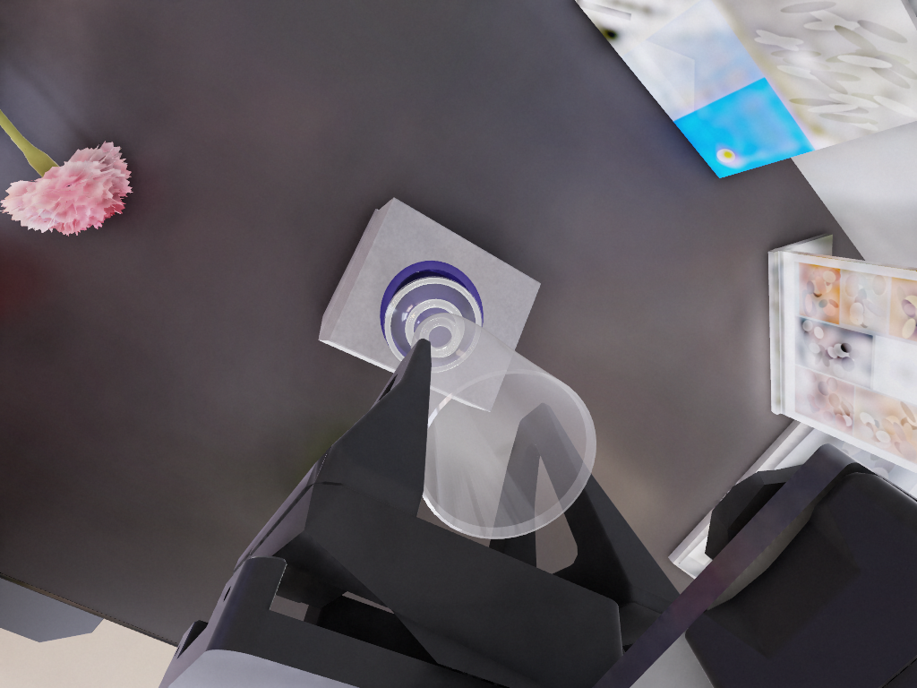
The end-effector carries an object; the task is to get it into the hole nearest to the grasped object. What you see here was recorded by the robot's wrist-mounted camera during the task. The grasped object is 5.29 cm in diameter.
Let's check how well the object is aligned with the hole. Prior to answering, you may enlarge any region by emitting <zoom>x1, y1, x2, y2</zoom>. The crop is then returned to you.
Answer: <zoom>350, 140, 840, 630</zoom>
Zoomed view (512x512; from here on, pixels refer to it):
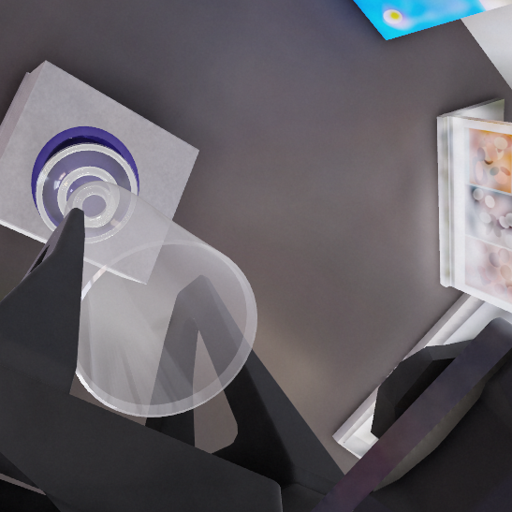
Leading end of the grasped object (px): [87, 194]
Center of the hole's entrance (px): [87, 184]
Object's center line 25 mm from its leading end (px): [94, 206]
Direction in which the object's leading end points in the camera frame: [-0.18, -0.26, 0.95]
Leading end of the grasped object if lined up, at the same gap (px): [100, 183]
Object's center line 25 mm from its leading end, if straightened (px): [106, 193]
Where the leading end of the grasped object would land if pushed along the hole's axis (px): [75, 194]

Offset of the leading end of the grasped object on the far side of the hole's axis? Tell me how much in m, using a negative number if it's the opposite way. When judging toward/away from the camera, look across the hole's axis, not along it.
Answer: -0.0076

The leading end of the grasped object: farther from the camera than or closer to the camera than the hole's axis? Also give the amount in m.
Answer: 0.0076 m closer

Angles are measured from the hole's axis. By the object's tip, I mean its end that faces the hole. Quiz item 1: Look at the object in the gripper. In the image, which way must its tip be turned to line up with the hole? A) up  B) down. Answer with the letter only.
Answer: B

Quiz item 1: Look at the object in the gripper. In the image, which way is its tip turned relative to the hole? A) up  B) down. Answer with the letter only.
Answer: A

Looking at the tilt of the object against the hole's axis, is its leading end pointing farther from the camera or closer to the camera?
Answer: Farther

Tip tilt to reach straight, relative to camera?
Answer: 14° toward the camera.
